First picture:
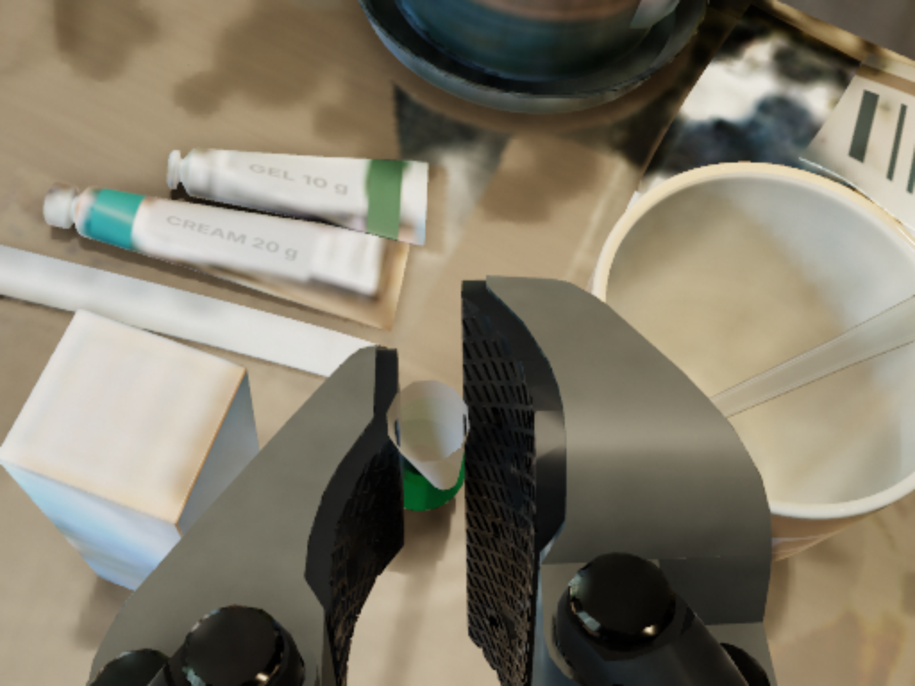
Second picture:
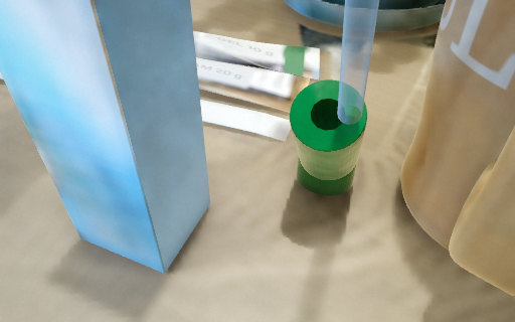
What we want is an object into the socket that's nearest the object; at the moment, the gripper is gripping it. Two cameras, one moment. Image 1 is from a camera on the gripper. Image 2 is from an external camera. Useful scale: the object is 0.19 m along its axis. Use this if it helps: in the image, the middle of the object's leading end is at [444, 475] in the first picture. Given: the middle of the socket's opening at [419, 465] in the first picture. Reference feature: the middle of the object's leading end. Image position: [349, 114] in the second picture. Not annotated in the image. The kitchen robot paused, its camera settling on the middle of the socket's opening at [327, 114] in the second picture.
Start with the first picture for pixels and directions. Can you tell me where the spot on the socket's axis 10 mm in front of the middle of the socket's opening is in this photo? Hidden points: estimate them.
[417, 472]
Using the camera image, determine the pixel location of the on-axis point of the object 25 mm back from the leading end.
[443, 473]
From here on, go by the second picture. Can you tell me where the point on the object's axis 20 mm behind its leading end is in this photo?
[354, 73]
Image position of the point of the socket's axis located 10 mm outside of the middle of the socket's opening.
[327, 102]
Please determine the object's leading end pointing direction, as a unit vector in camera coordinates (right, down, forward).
[0.12, 0.49, 0.86]
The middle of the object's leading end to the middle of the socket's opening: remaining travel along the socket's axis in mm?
3.9 mm
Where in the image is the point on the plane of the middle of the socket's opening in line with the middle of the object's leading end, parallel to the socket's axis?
[348, 119]
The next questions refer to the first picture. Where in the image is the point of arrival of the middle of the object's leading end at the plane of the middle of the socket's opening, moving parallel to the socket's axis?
[444, 472]
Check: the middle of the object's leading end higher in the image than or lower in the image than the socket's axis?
Lower
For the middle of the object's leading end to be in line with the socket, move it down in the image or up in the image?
Up
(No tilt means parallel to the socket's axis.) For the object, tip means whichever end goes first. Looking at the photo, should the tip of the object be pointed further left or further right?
It should be pointed further right.
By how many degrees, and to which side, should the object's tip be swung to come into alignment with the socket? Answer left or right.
2 degrees, right
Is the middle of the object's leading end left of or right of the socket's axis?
Right
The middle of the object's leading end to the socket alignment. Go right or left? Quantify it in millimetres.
7.0 mm left
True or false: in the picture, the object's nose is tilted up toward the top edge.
False
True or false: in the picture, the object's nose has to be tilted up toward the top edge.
True
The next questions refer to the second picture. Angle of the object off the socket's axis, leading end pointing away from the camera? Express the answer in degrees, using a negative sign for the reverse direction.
-14
